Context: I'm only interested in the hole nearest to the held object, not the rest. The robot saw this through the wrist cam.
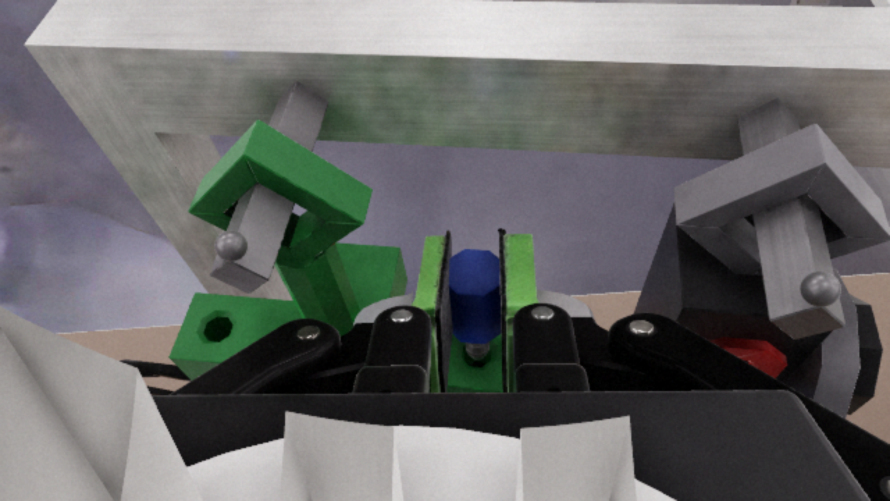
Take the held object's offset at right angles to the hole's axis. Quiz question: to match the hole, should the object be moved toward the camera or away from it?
Away from it
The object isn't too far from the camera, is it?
No, it isn't.
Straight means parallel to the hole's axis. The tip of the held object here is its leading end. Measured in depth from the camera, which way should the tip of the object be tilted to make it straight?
Away from the camera
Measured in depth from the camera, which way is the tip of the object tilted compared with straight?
Toward the camera
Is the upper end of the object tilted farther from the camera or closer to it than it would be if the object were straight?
farther
